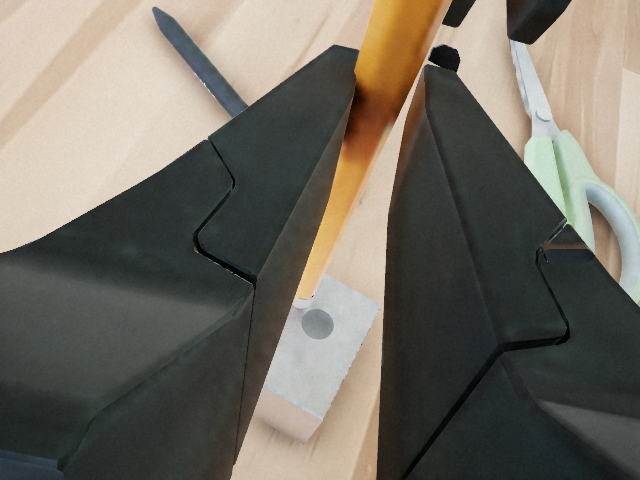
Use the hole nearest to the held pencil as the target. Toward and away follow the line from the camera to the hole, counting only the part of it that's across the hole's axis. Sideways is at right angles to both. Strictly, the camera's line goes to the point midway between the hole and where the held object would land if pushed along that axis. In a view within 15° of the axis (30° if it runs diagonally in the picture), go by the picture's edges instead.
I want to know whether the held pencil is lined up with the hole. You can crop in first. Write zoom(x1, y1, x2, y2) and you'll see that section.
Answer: zoom(240, 220, 390, 370)
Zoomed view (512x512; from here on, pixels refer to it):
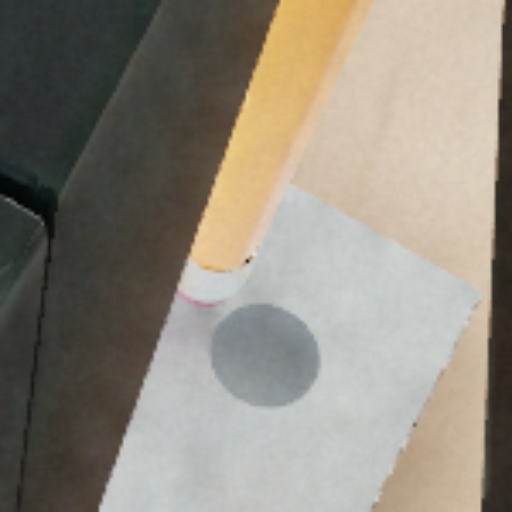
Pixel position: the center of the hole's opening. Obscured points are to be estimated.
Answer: (265, 355)
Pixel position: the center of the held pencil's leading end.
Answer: (203, 275)
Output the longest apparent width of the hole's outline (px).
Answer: 113
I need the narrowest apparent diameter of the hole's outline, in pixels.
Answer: 101
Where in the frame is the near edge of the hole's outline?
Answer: (244, 402)
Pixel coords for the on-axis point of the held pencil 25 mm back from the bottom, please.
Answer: (227, 211)
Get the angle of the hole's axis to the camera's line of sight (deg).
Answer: 27
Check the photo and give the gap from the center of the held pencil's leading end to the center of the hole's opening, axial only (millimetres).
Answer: 3.3
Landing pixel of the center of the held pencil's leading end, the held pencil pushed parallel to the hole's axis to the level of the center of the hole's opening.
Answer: (197, 289)
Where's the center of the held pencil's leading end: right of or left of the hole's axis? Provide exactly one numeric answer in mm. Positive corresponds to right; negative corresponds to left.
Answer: -8.7
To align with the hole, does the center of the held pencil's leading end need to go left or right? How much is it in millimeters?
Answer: 8.7 mm right
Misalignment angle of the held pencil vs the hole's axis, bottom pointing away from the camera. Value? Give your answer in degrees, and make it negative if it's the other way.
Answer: 15
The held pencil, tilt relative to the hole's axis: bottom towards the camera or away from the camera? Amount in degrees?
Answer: 15° away
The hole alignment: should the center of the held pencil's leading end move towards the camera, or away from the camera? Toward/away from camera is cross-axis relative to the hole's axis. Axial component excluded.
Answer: Towards
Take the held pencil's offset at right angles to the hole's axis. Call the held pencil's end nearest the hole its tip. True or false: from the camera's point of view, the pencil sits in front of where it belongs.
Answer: False
